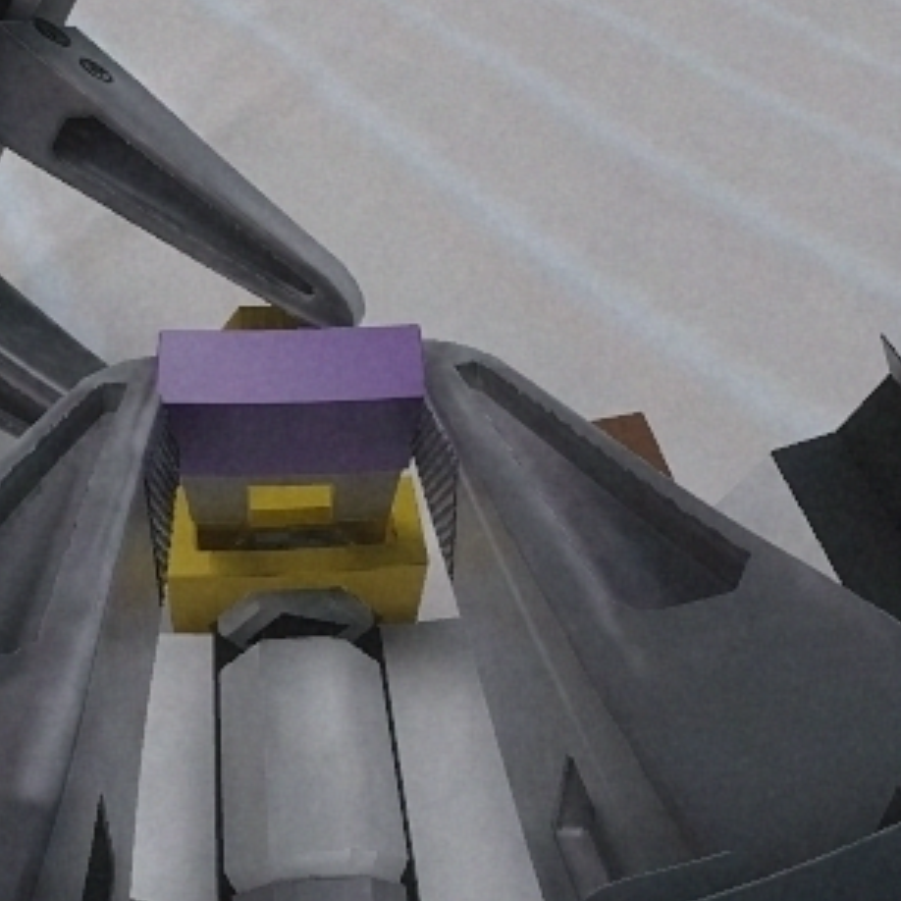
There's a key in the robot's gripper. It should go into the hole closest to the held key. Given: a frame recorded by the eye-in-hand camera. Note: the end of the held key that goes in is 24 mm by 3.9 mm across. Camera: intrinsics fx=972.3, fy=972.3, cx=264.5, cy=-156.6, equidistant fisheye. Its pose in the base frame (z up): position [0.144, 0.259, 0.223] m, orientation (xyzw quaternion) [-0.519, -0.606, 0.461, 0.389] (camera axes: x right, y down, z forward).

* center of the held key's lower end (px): (290, 516)
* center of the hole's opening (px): (294, 528)
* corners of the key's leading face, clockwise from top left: (199, 507), (381, 502), (382, 521), (198, 526)
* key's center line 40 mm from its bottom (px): (290, 377)
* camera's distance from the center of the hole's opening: 13.1 cm
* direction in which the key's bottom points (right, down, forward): [0.02, 0.86, 0.52]
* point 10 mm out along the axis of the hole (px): (294, 484)
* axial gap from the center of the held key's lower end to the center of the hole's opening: 2.4 mm
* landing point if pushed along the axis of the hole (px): (290, 526)
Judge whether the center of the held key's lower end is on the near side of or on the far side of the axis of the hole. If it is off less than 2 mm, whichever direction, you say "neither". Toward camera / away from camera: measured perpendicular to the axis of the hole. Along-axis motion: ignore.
neither
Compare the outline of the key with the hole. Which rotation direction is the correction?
Counterclockwise
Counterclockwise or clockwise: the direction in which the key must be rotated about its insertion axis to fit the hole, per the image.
counterclockwise
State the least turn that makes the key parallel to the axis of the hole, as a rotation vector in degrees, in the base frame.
[2, -15, 0]
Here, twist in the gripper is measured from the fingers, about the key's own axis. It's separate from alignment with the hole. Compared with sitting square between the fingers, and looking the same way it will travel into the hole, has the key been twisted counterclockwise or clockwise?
clockwise
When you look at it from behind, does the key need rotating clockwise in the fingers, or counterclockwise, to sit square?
counterclockwise
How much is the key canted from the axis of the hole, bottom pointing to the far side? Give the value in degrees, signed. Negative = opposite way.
15.3
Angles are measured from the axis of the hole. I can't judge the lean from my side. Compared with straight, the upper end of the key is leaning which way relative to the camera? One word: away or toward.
toward
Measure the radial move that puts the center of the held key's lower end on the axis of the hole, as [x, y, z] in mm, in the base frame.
[0.2, 0.5, 0.0]
